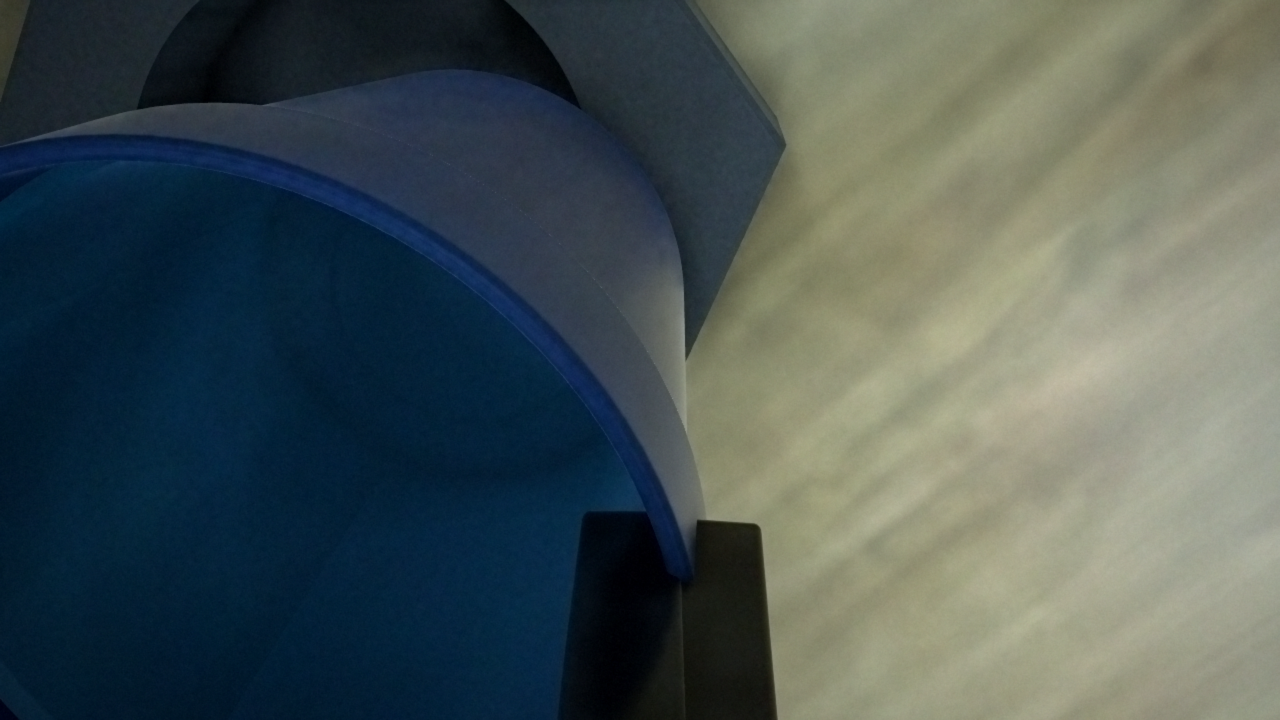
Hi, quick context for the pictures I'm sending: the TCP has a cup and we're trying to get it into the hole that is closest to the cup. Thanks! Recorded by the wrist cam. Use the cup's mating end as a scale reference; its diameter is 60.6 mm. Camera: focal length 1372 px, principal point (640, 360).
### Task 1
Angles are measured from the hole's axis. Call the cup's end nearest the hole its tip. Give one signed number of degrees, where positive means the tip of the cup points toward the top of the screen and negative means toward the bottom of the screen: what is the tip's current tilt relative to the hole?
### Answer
6.6
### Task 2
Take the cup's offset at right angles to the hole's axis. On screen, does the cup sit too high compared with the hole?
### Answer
No
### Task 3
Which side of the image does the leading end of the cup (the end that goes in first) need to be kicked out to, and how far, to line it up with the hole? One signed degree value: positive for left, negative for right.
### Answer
4.0°
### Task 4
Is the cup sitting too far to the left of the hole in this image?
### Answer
No
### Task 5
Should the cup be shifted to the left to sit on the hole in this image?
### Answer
Yes
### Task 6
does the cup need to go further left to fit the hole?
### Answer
yes
